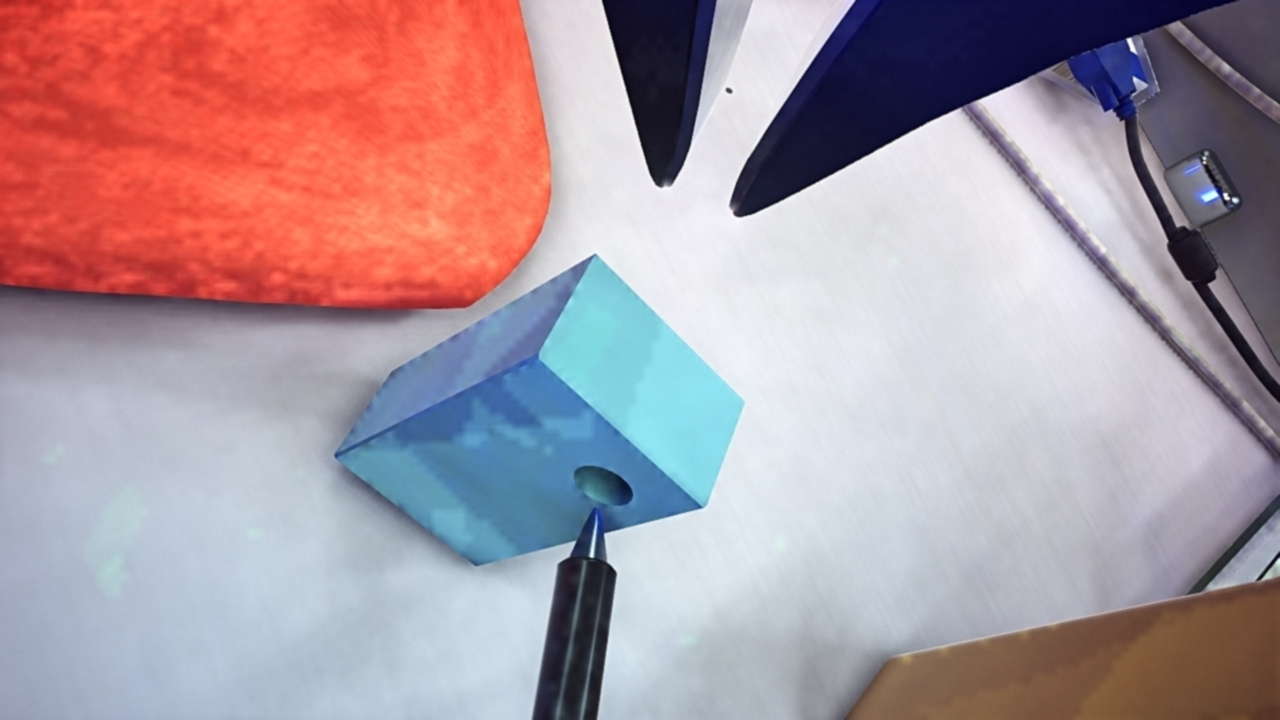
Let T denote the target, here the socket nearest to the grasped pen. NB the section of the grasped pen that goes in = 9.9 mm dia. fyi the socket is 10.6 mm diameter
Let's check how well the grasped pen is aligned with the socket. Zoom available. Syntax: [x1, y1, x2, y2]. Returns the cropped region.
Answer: [430, 410, 740, 720]
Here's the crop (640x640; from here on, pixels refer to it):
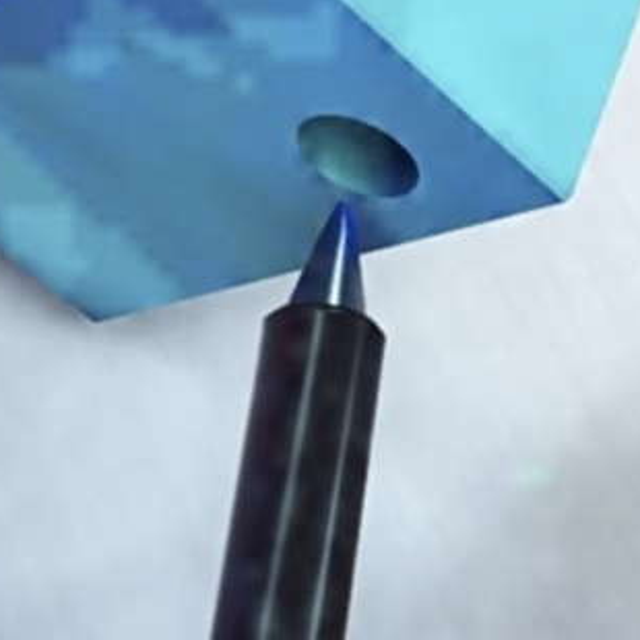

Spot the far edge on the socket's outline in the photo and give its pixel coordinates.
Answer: [343, 187]

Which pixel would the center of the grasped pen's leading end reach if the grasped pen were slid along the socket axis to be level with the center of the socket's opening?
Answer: [351, 186]

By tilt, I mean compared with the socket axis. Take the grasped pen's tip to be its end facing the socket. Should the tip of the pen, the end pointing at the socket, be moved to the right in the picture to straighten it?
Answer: Yes

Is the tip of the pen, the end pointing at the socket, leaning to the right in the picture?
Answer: No

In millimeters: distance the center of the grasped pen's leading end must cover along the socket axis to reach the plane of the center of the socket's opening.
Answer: 1.8 mm

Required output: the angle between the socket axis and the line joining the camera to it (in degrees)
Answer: 60°

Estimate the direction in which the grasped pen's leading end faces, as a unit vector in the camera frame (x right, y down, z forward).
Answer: [0.12, -0.86, 0.49]

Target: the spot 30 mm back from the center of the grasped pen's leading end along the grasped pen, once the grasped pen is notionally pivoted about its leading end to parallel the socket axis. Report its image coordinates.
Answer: [191, 535]

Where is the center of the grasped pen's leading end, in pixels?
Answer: [343, 203]

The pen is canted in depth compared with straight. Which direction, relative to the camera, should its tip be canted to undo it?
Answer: Away from the camera

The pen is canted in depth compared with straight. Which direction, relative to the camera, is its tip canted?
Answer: Toward the camera

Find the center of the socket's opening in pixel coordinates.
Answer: [357, 156]

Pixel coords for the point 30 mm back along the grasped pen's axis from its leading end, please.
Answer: [286, 581]

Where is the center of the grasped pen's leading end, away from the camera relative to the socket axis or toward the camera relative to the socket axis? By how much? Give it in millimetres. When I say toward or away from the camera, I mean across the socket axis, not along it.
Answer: Away, 4.7 mm

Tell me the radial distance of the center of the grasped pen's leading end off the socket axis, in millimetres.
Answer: 4.7 mm
